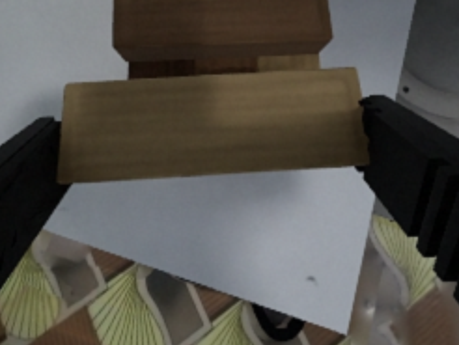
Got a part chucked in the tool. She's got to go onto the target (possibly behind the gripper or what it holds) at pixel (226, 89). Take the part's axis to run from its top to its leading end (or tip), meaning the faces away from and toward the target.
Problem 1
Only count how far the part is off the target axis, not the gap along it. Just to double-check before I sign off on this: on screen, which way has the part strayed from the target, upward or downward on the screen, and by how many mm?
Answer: Downward, 15.9 mm
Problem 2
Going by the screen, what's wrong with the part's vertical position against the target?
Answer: It's low
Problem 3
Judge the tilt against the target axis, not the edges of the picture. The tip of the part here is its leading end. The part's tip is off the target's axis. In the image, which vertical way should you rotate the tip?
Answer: Up
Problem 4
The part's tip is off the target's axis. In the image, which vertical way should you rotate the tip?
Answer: Up
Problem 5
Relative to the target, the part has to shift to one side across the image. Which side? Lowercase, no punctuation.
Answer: right
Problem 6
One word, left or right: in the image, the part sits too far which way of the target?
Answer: left
